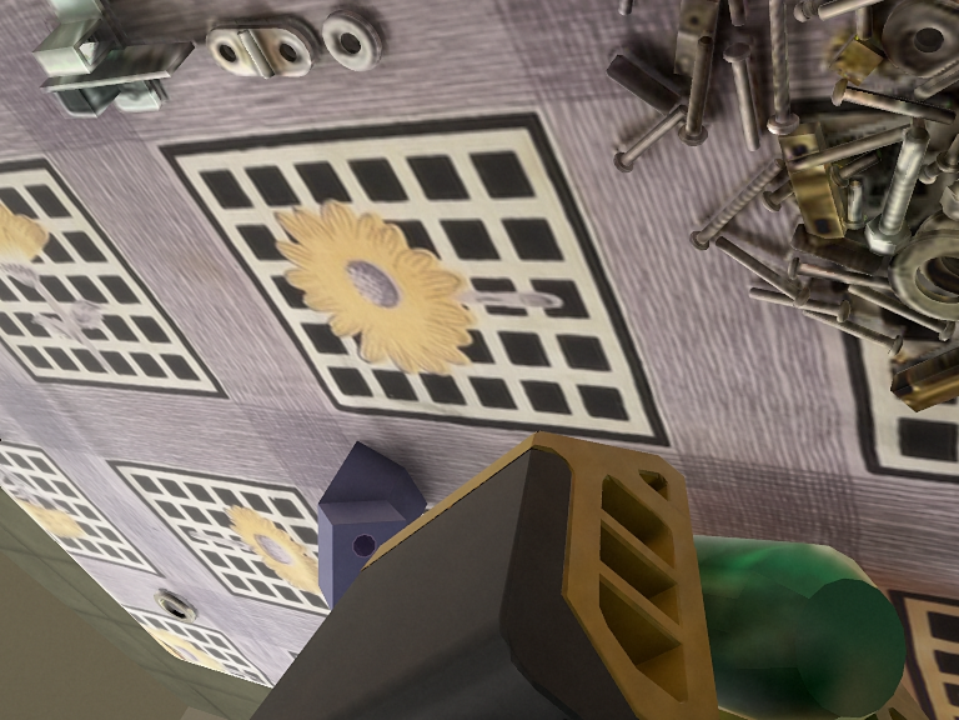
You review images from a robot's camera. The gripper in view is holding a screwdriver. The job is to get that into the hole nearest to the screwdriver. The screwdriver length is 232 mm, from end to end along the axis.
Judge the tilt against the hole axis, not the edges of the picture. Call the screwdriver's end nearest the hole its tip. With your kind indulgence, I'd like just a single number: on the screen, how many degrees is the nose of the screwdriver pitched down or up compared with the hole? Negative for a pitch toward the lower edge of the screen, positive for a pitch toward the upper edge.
-11.4°
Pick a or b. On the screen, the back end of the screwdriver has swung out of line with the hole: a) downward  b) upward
b
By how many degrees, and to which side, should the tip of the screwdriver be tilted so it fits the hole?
3.0° to the right
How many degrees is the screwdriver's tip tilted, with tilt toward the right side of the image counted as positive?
-3.0°
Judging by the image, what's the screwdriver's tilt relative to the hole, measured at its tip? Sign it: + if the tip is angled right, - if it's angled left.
-3.0°
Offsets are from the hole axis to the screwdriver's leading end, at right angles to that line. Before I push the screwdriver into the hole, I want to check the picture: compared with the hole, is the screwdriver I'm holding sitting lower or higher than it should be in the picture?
higher
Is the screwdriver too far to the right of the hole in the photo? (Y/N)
Y
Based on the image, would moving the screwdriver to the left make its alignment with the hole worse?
No
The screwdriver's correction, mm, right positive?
-3 mm
